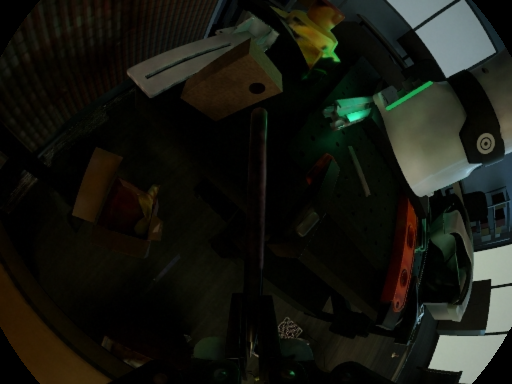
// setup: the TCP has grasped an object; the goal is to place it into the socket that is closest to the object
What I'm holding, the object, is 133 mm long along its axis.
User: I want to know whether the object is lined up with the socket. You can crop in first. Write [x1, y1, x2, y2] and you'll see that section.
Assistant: [210, 60, 320, 170]
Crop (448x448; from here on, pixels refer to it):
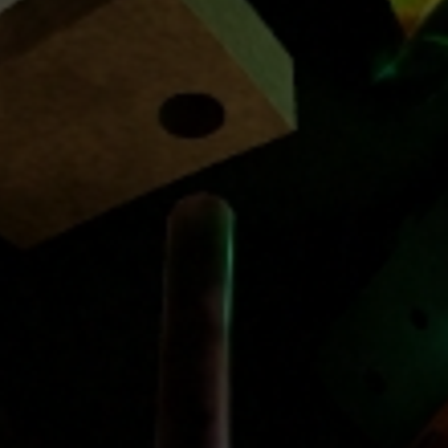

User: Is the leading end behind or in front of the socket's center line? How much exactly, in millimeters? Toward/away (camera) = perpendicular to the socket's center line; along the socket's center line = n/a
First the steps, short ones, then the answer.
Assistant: Leading end at (202, 207), socket at (191, 115)
Gap along the axis ≈ 22.0 mm
Pushed straight in, it lands at (207, 101)
Its miss has a component of 14.8 px toward the viewer
Scale that way ≈ 4.6 px/mm
Offset = 14.8 / 4.6 = 3.2 mm
Answer: In front, 3.2 mm

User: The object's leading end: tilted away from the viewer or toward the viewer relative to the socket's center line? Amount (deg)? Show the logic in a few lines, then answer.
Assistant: Leading end at (202, 207)
30 mm back along its center line: (194, 409)
If it were straight, that would be at (193, 399)
The difference has a component of 11.7 px away from the viewer
At about 3.71 px/mm, that's 11.7 / 3.71 = 3.2 mm
Its rear end leans asin(3.2 / 30) = 6° that way, so its leading end points toward the viewer
Answer: Toward, 6°

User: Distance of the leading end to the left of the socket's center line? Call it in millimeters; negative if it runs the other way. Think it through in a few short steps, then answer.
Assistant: Leading end at (202, 207), socket at (191, 115)
Gap along the axis ≈ 22.0 mm
Pushed straight in, it lands at (207, 101)
Its miss has a component of 14.6 px to the right
Scale that way ≈ 6.53 px/mm
Offset = 14.6 / 6.53 = 2.2 mm
Answer: -2.2
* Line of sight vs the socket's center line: 43°
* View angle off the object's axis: 55°
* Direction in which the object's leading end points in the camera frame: [0.04, -0.98, 0.19]
